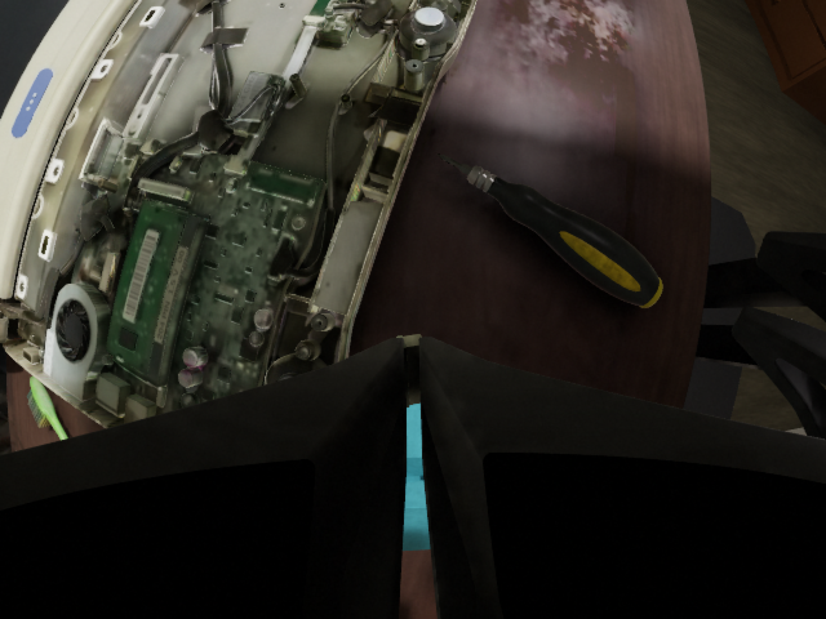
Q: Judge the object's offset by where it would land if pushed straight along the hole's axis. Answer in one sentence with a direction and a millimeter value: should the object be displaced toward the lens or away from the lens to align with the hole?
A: It should be displaced 1.5 mm away from the lens.
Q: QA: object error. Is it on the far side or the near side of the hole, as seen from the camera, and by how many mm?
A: Near side, 1.5 mm
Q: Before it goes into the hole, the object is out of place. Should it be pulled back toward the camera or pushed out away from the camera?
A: Pushed out
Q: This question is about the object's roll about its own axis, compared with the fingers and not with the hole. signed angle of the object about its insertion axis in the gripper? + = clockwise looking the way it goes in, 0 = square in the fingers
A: -12°
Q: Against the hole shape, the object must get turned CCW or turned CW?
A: CW
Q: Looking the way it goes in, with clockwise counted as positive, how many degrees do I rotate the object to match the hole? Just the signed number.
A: +11
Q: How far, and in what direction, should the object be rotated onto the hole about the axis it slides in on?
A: 11 degrees clockwise
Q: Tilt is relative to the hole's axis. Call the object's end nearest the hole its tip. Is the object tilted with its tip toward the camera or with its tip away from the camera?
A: It's tilted 2° with its tip away from the camera.
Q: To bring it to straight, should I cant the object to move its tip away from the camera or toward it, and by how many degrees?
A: Tip toward the camera, 2°
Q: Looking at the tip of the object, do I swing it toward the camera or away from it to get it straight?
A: Toward
